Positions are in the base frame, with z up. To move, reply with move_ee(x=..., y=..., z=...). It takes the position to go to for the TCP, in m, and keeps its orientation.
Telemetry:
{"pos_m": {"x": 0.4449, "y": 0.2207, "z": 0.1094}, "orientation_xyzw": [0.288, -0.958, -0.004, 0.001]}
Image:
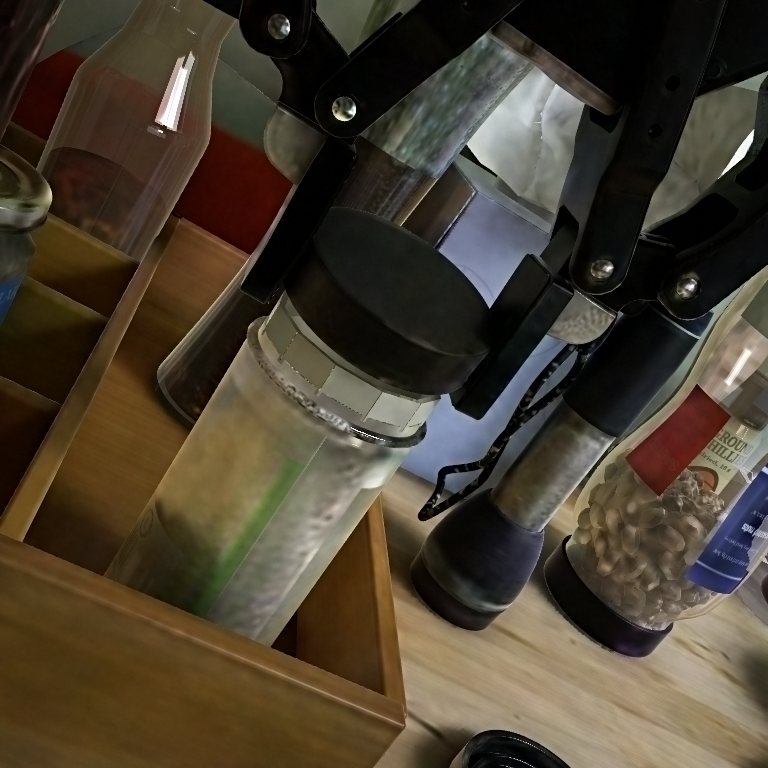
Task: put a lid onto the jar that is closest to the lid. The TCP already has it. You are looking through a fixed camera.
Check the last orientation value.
[0.288, -0.958, -0.004, 0.001]

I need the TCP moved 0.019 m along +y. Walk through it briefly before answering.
Now at {"x": 0.4449, "y": 0.2207, "z": 0.1094}
Move by {"x": 0.0000, "y": 0.0190, "z": 0.0000}
x: 0.4449 + 0.0000 = 0.4449
y: 0.2207 + 0.0190 = 0.2397
z: 0.1094 + 0.0000 = 0.1094
Answer: move_ee(x=0.4449, y=0.2397, z=0.1094)
